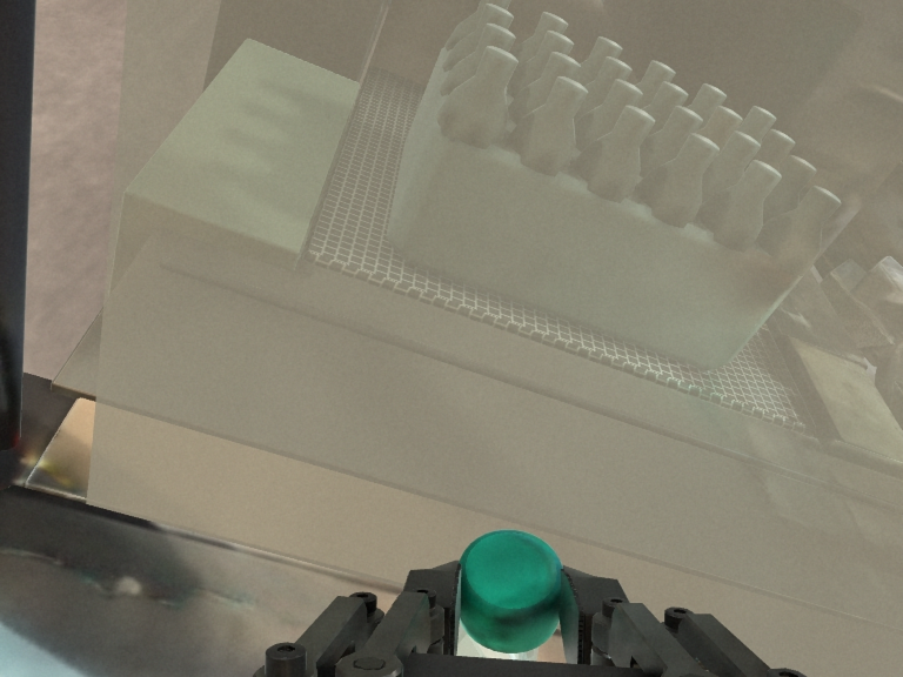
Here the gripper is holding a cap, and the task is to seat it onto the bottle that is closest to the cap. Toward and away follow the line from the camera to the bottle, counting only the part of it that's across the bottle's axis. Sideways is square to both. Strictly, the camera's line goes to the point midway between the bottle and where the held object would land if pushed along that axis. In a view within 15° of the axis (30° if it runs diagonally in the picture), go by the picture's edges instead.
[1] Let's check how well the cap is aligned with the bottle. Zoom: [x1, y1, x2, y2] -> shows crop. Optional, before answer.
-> [400, 467, 610, 677]
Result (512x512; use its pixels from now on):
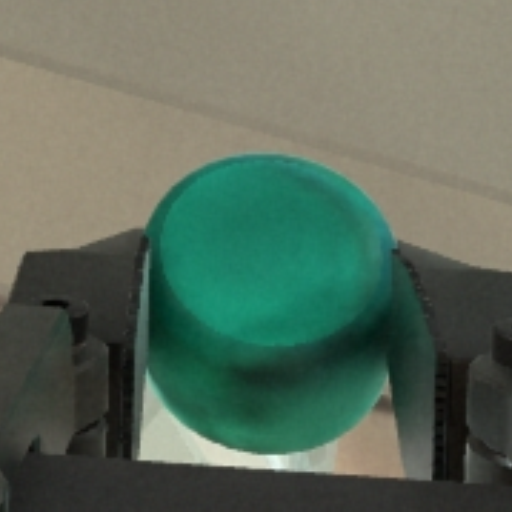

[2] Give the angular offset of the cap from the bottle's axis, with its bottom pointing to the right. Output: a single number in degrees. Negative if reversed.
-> 19

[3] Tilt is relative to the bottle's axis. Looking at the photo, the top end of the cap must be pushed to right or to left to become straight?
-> right

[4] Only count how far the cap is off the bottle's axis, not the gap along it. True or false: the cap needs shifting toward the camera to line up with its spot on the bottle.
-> True

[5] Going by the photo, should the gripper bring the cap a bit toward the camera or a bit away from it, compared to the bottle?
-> A bit toward the camera, 1.4 mm.
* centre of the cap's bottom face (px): (264, 339)
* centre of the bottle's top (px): (251, 397)
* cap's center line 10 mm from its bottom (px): (267, 289)
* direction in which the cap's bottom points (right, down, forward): [0.00, 0.80, 0.60]
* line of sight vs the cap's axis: 34 deg
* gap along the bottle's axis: 7.8 mm
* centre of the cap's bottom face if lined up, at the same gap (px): (278, 365)
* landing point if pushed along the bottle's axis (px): (237, 371)
